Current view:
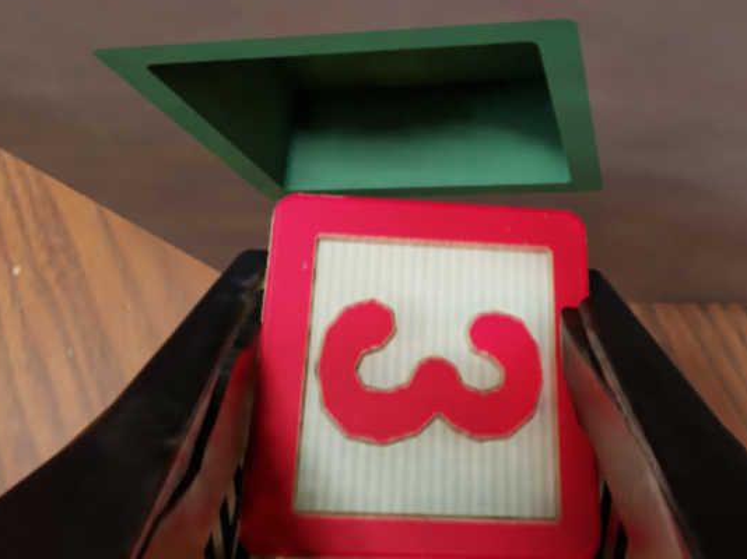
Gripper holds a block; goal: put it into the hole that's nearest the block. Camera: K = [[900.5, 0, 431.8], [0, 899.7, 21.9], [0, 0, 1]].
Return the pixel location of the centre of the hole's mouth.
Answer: [385, 131]
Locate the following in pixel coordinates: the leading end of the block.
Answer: [416, 239]
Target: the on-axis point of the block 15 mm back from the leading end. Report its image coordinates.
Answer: [411, 386]
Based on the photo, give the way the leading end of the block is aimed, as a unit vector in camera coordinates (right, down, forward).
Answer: [0.03, -0.88, 0.47]
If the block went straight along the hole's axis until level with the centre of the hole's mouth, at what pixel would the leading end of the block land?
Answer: [420, 169]
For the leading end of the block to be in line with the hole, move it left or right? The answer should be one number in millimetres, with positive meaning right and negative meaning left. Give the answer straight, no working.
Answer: -4.0
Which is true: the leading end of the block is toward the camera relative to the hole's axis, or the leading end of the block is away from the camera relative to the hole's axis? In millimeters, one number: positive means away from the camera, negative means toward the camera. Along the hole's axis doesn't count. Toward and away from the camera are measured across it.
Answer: 11.2
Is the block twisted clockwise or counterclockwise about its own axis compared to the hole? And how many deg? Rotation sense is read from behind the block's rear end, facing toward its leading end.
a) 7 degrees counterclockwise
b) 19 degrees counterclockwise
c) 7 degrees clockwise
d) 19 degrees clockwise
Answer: d
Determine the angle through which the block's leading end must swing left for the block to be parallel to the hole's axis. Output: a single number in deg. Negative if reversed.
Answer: -1
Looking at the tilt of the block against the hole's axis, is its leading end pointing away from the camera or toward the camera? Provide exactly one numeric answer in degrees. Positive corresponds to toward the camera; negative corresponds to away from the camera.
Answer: 1
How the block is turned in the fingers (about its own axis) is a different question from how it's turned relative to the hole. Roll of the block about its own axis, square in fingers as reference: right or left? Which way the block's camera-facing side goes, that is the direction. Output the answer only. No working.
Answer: Right
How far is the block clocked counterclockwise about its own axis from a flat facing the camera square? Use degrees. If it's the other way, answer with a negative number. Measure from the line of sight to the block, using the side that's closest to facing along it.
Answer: -6
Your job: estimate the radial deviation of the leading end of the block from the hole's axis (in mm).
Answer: 11.9
